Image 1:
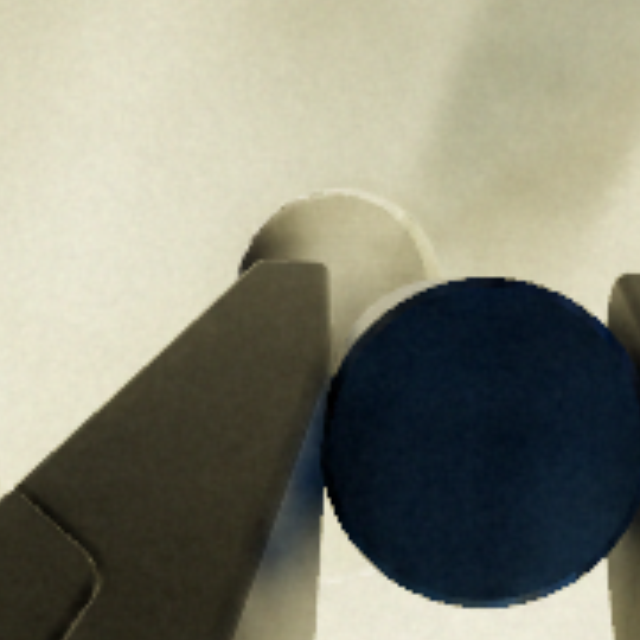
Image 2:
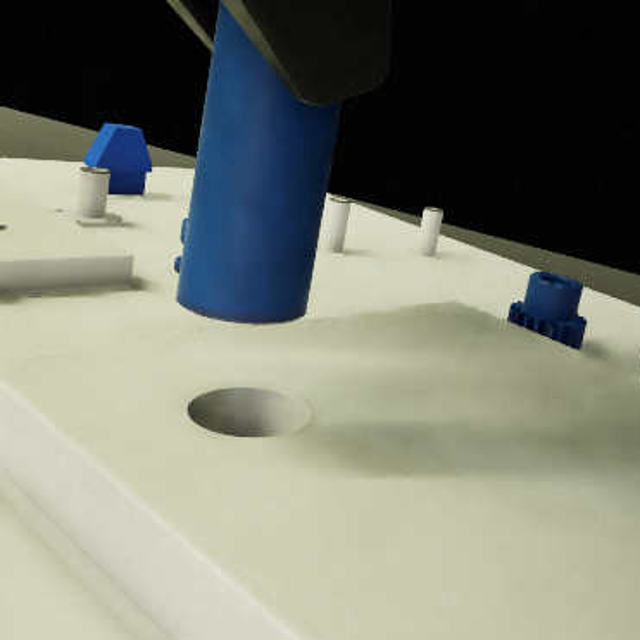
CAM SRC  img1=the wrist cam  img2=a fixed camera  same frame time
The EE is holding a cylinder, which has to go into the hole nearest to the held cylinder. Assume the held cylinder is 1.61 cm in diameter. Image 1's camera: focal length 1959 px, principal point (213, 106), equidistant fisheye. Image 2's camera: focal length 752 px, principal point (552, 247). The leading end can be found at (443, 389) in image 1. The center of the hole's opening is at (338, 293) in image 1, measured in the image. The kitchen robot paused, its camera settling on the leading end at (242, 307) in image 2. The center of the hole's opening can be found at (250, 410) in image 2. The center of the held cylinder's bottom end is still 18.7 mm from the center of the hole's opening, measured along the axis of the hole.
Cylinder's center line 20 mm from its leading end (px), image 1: (457, 406)
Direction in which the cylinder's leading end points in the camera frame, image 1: [0.07, 0.09, 0.99]
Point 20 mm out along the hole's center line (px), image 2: (270, 282)
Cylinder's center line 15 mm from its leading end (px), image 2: (260, 197)
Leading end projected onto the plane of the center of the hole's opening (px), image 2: (223, 436)
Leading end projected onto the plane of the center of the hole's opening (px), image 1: (421, 369)
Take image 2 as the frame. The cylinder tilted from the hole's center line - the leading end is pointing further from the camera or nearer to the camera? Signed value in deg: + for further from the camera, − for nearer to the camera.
-4
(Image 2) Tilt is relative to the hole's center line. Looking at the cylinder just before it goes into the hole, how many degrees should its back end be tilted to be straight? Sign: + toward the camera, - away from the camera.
+4°
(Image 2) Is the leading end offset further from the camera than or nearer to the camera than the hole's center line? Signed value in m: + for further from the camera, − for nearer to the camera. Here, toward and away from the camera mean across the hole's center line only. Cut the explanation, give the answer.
-0.0088
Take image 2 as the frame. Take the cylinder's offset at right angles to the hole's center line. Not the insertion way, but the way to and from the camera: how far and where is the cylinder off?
8.8 mm too close to the camera
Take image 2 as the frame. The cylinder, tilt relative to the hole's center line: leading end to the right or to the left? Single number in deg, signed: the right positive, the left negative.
-1
